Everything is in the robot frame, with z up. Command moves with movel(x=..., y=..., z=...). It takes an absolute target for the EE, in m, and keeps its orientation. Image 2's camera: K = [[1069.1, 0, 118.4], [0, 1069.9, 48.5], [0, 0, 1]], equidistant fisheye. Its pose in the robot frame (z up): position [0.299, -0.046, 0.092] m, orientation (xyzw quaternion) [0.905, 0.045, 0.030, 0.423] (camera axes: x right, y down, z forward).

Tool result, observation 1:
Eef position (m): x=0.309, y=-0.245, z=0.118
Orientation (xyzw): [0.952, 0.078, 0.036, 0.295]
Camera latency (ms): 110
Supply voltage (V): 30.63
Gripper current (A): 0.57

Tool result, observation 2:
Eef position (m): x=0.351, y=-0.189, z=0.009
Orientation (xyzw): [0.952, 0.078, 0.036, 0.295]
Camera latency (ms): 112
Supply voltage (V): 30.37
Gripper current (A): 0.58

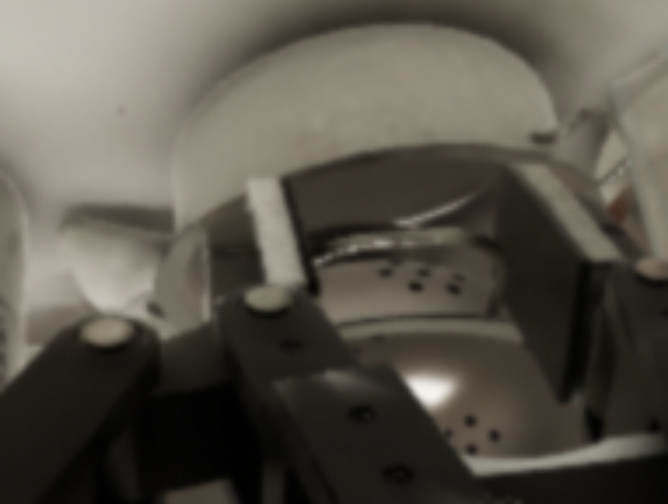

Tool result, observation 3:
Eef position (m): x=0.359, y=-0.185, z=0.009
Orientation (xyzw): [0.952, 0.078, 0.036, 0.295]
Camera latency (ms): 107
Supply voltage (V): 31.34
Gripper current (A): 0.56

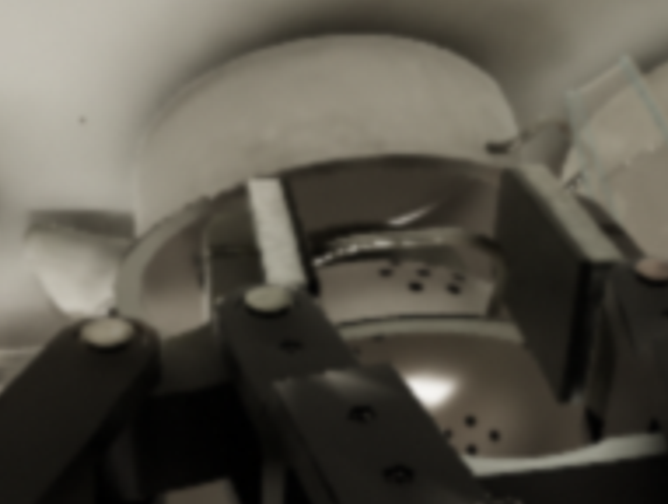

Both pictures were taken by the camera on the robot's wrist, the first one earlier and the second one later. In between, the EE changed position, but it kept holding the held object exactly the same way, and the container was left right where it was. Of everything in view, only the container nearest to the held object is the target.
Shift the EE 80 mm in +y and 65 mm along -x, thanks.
movel(x=0.294, y=-0.105, z=0.009)
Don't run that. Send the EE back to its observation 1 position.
movel(x=0.309, y=-0.245, z=0.118)
